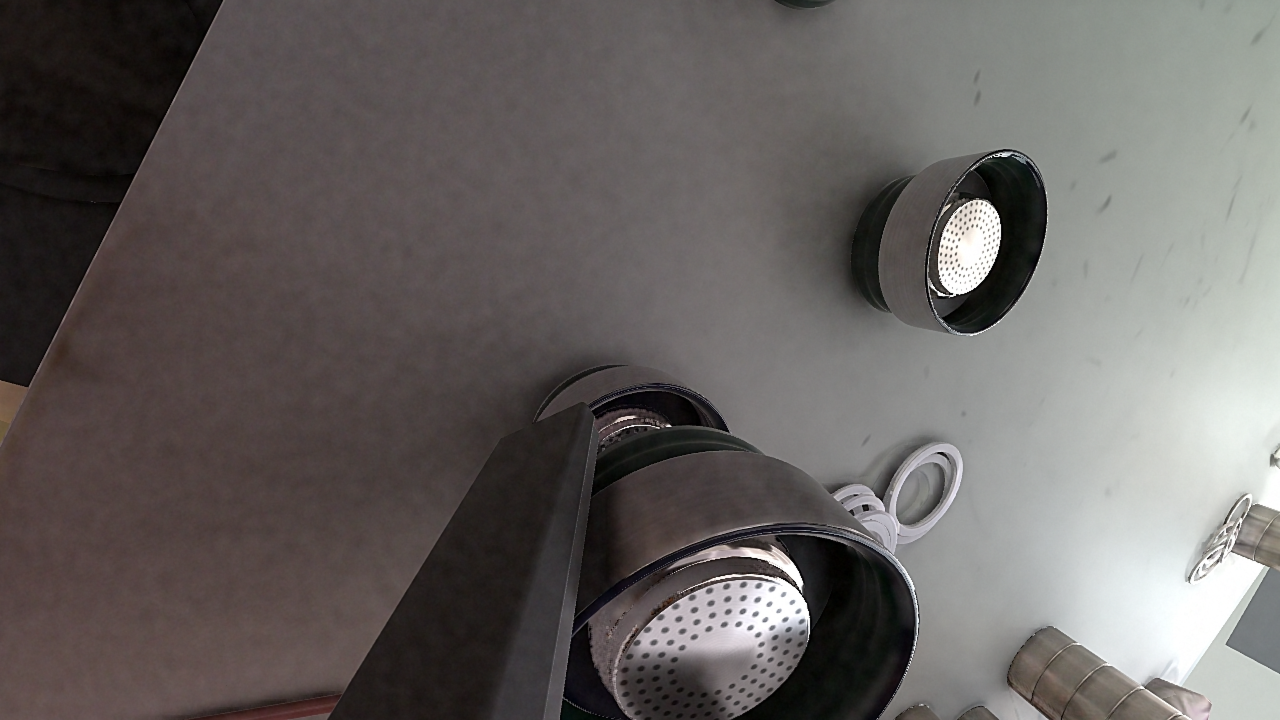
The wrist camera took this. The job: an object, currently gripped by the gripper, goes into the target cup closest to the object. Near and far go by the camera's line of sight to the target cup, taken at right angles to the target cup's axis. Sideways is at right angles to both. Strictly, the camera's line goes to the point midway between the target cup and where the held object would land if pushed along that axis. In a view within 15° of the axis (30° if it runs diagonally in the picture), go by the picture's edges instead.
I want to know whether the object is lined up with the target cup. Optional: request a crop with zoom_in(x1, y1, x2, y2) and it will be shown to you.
zoom_in(420, 190, 950, 720)
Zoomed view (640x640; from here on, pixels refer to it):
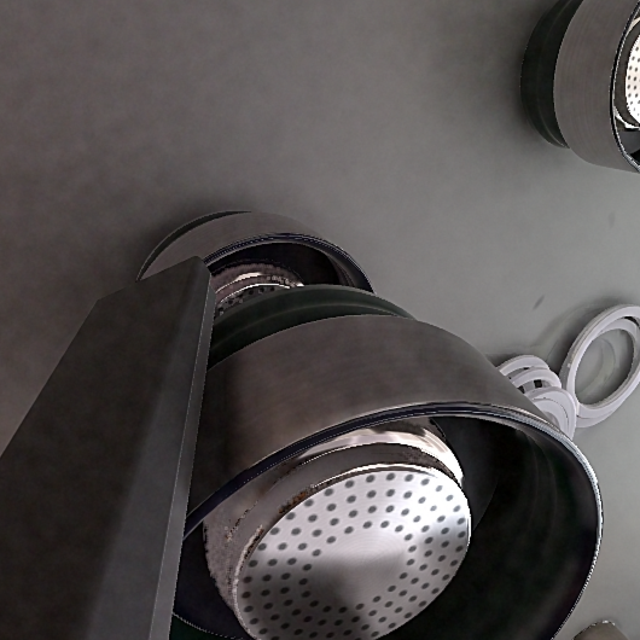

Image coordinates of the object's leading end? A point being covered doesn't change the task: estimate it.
[298, 417]

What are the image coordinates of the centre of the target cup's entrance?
[268, 360]

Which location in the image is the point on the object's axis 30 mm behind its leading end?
[358, 566]

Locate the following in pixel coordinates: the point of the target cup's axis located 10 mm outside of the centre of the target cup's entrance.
[283, 383]

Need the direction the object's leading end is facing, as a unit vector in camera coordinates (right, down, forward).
[-0.22, -0.32, 0.92]

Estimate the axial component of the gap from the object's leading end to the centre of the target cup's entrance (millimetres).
28.0 mm

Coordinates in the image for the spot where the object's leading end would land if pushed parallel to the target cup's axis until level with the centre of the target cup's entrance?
[251, 345]

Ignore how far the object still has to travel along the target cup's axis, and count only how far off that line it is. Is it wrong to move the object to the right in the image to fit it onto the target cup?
No

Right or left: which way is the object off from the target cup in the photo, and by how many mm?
Left, 1.4 mm

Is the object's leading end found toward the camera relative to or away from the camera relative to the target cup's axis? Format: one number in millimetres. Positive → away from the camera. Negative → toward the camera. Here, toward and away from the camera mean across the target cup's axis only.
-6.8

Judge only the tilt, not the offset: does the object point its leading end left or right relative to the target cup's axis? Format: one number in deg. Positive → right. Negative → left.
+9

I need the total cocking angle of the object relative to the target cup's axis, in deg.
9°
